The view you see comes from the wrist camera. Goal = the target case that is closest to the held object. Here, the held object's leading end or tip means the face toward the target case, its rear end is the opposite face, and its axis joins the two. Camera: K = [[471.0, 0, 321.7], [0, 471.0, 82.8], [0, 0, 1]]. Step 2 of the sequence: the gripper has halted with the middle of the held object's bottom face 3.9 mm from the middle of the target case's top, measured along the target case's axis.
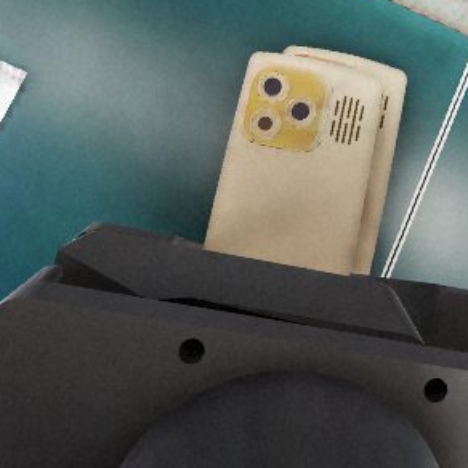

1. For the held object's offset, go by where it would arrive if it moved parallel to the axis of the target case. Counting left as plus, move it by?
-10.3 mm
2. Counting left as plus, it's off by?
10.3 mm
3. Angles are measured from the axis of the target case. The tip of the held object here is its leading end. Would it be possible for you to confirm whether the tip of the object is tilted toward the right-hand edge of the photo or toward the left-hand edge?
It is tilted toward the left-hand edge.
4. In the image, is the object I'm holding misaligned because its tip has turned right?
No
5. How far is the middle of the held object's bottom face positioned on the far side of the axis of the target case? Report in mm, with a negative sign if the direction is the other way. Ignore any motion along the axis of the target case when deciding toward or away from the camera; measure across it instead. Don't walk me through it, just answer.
+5.3
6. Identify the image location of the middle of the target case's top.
(310, 222)
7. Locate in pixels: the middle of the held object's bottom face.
(282, 237)
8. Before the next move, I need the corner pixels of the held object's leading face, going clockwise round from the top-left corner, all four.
(246, 45), (388, 75), (317, 430), (168, 410)
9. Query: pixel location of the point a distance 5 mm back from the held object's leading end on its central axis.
(282, 242)
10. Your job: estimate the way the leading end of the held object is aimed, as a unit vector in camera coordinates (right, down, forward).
[-0.11, 0.02, 0.99]
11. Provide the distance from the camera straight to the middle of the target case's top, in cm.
18.9 cm
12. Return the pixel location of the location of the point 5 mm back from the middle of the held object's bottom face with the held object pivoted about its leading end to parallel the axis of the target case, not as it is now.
(281, 242)
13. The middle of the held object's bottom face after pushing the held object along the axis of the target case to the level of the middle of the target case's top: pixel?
(282, 234)
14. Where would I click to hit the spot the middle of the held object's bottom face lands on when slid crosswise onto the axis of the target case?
(310, 225)
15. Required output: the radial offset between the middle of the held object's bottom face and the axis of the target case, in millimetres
11.6 mm
